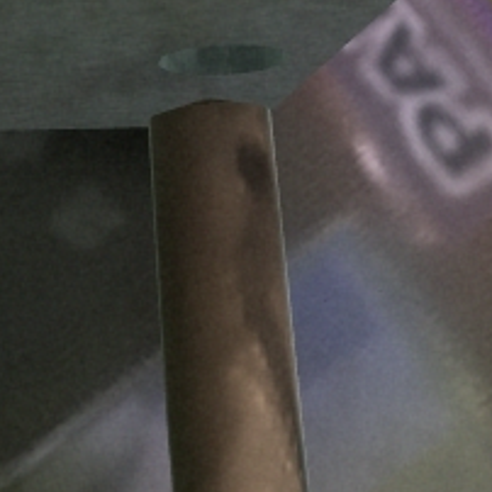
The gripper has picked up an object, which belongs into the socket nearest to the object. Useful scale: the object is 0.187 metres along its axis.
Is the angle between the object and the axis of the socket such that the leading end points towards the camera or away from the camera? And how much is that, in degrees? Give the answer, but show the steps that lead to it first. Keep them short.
If it were straight, the object would be seen about 79° from end-on
It's seen about 79° from end-on
Its rear end leans 79 - 79 = 0°
Answer: 0°
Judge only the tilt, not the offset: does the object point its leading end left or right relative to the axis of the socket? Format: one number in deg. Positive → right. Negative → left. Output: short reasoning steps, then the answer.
Leading end at (211, 97)
30 mm back along its center line: (227, 370)
If it were straight, that would be at (224, 370)
The difference has a component of 2.5 px right
At about 9.27 px/mm, that's 2.5 / 9.27 = 0.3 mm
Its rear end leans asin(0.3 / 30) = 1° that way, so its leading end points left
Answer: -1
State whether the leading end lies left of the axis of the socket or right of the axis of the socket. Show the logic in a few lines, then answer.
Leading end at (211, 97), socket at (223, 60)
Gap along the axis ≈ 4.9 mm
Pushed straight in, it lands at (209, 56)
Its miss has a component of 14.5 px left
Scale that way ≈ 8.51 px/mm
Offset = 14.5 / 8.51 = 1.7 mm
Answer: Left
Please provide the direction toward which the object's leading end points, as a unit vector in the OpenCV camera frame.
[-0.07, -0.96, 0.27]
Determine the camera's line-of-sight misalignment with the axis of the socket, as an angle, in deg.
77°
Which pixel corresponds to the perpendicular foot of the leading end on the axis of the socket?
(225, 100)
